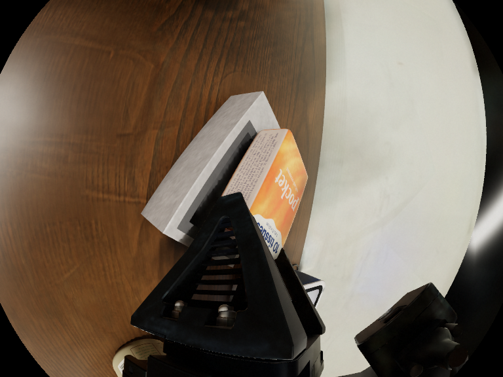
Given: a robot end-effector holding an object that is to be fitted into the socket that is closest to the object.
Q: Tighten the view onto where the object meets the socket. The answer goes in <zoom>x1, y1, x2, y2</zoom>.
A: <zoom>70, 30, 300, 260</zoom>
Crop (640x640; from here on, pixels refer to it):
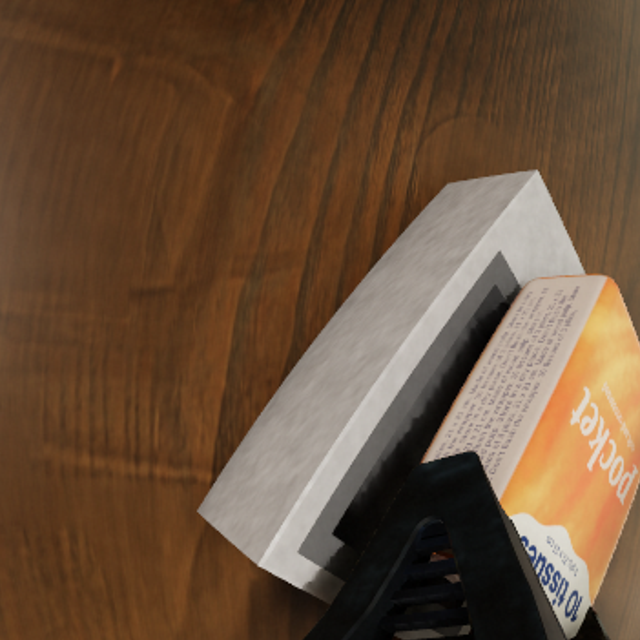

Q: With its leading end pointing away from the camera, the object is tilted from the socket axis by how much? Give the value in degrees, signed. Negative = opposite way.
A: -1

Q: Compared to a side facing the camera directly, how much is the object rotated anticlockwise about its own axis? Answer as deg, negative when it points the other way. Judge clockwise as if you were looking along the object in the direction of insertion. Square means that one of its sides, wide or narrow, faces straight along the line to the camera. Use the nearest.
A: -27
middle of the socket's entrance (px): (474, 458)
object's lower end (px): (505, 452)
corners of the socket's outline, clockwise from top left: (495, 283), (568, 408), (457, 614), (330, 535)
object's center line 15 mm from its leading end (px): (556, 461)
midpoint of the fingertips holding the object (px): (506, 528)
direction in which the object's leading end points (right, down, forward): [-0.81, -0.13, 0.58]
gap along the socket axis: 9.6 mm
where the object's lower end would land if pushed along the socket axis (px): (476, 445)
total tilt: 4°
